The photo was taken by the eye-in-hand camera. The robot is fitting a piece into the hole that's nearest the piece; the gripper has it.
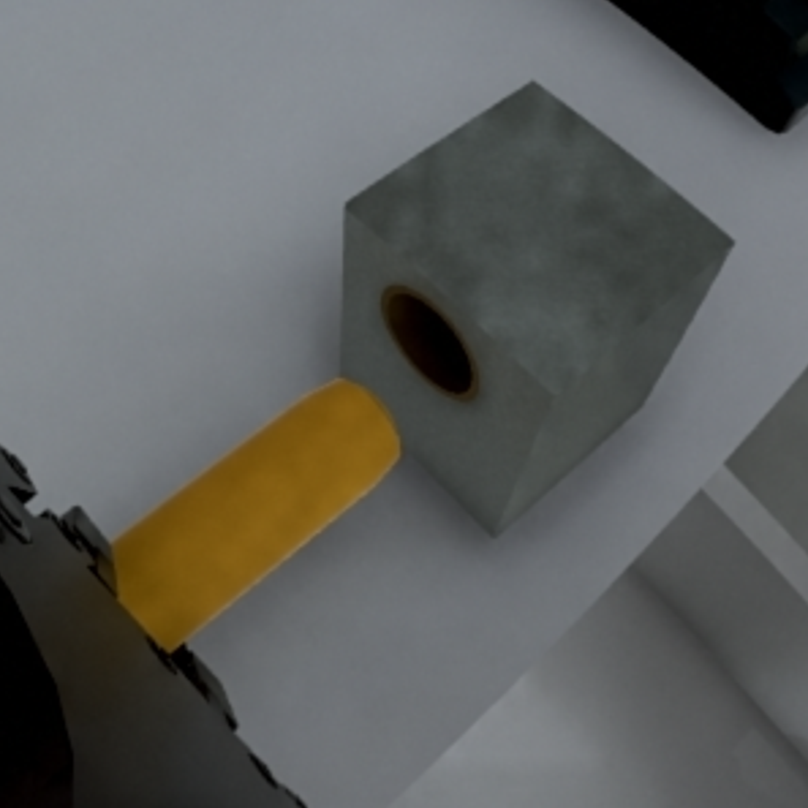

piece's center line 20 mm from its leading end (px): (279, 487)
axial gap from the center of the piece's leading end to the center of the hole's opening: 14.6 mm
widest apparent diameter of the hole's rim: 121 px
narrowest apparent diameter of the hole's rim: 51 px
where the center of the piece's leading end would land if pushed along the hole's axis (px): (441, 360)
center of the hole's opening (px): (428, 344)
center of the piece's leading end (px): (375, 412)
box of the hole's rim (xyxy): [387, 293, 472, 393]
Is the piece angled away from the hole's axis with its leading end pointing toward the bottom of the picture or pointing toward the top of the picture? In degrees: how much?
0 deg
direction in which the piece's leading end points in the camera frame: [0.77, -0.61, 0.16]
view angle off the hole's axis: 65 deg
